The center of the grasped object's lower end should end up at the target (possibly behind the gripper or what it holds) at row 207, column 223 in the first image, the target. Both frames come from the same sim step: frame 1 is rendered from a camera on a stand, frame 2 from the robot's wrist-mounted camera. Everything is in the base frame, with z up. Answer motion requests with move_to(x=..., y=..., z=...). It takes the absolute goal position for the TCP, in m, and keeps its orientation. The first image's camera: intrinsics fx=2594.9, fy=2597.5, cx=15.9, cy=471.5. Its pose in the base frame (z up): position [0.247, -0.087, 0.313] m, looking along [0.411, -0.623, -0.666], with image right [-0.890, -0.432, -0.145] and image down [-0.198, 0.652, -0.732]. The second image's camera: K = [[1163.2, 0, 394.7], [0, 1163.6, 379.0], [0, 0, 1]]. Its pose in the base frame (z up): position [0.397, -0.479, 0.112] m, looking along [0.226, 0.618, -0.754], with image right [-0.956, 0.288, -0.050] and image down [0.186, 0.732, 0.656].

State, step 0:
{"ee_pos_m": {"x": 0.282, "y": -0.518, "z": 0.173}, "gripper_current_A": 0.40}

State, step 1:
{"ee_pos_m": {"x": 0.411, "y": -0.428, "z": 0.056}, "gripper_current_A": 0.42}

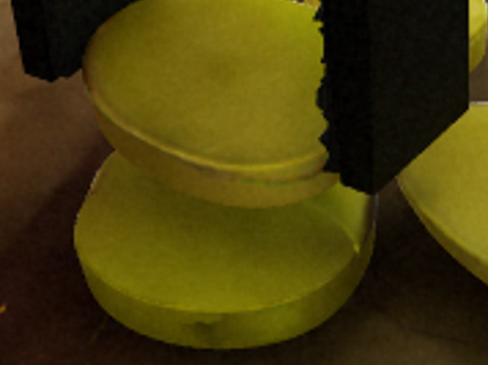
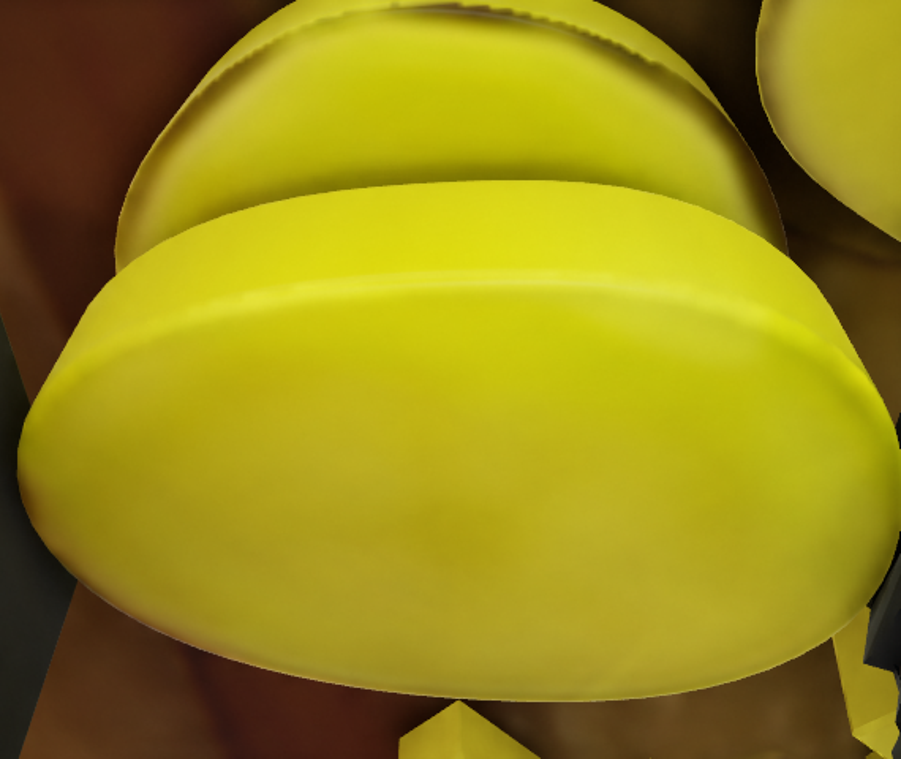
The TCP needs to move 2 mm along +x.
move_to(x=0.413, y=-0.428, z=0.056)
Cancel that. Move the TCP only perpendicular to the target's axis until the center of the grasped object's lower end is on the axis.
move_to(x=0.412, y=-0.423, z=0.056)
